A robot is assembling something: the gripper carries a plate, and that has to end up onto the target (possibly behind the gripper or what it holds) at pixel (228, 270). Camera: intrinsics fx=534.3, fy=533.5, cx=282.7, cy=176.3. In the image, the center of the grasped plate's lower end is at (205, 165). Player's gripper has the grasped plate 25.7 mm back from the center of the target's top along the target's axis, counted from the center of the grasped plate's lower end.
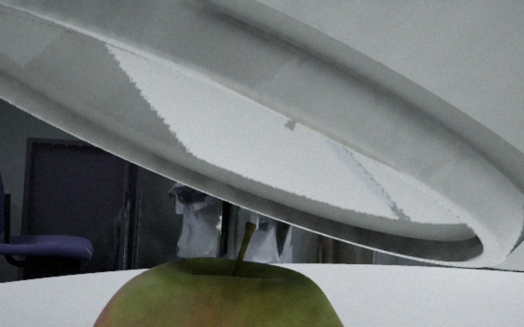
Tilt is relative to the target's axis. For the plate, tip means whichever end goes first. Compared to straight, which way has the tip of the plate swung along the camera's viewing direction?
Toward the camera
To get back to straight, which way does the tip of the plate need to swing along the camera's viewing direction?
Away from the camera
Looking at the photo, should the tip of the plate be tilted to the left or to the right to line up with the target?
To the right.
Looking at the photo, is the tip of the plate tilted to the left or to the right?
To the left.
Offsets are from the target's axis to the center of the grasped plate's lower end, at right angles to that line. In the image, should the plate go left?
No
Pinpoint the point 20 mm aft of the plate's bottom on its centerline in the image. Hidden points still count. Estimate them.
(235, 92)
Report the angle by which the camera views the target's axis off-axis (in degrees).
81.7 deg
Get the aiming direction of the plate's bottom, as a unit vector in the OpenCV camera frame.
[-0.36, 0.92, -0.17]
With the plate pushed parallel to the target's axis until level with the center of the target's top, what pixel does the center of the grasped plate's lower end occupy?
(199, 271)
